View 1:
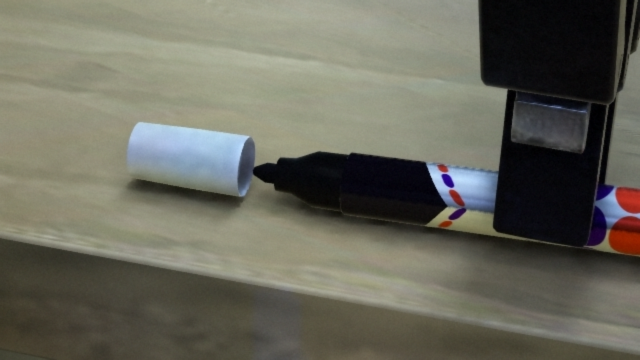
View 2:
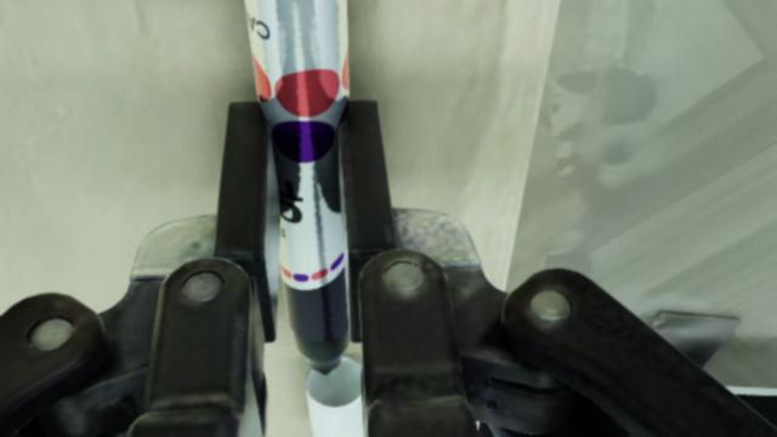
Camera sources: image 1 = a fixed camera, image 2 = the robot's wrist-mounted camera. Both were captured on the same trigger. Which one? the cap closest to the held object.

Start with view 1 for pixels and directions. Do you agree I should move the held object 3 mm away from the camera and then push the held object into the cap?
Not yet. That move goes the wrong way. Move the held object 3 mm toward the camera. Then push it straight in.

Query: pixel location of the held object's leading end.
(252, 170)

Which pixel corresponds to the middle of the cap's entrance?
(246, 166)

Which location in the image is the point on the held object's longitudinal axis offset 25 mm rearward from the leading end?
(355, 184)

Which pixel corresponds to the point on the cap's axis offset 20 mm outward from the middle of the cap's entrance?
(328, 179)

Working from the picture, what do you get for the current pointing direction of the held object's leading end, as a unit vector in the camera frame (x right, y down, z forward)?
[-0.96, -0.13, 0.23]

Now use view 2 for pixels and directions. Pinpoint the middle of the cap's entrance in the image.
(335, 380)

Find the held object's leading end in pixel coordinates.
(325, 372)

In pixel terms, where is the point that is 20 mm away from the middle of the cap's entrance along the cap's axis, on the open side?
(331, 329)

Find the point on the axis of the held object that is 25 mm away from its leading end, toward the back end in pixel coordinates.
(320, 308)

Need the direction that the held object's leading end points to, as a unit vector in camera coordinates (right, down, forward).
[-0.01, 0.68, 0.73]

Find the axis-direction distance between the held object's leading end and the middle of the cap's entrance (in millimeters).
1

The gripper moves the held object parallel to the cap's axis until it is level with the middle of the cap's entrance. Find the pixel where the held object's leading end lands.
(325, 374)

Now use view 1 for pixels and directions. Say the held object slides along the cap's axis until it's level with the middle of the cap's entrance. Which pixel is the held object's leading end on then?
(249, 170)

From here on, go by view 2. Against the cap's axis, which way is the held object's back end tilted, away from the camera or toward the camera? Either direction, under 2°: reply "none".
none

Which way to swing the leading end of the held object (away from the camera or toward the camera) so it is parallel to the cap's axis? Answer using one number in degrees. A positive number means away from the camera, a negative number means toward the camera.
-1

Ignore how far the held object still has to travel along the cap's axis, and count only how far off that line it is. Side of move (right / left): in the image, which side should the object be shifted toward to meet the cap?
Right

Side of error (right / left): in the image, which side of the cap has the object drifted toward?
Left
